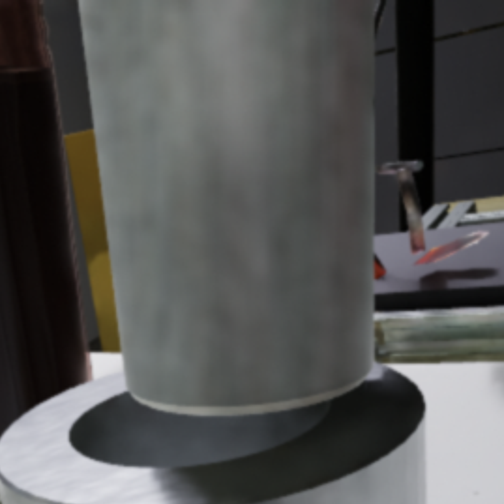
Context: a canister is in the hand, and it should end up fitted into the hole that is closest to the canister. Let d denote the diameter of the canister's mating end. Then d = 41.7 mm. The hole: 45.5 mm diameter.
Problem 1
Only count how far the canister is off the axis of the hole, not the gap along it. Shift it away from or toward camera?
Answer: Toward

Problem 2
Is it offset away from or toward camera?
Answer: Away

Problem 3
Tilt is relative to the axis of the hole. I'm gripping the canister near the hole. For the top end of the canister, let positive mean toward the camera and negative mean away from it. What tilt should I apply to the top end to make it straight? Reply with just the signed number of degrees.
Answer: 3

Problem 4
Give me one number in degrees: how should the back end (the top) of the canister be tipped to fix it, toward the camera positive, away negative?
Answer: +3°

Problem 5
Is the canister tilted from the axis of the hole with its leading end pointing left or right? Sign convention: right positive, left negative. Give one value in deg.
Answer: -2

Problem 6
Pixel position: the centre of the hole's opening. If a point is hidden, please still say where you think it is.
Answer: (194, 413)

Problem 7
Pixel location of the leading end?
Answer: (246, 382)

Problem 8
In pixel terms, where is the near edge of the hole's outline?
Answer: (195, 465)

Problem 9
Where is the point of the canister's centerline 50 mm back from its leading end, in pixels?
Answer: (223, 67)

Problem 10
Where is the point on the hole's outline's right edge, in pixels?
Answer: (328, 395)

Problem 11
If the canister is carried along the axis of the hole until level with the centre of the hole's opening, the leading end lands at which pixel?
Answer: (248, 402)

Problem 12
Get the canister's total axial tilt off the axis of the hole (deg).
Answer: 3 deg

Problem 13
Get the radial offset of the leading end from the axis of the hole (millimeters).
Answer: 9.8 mm
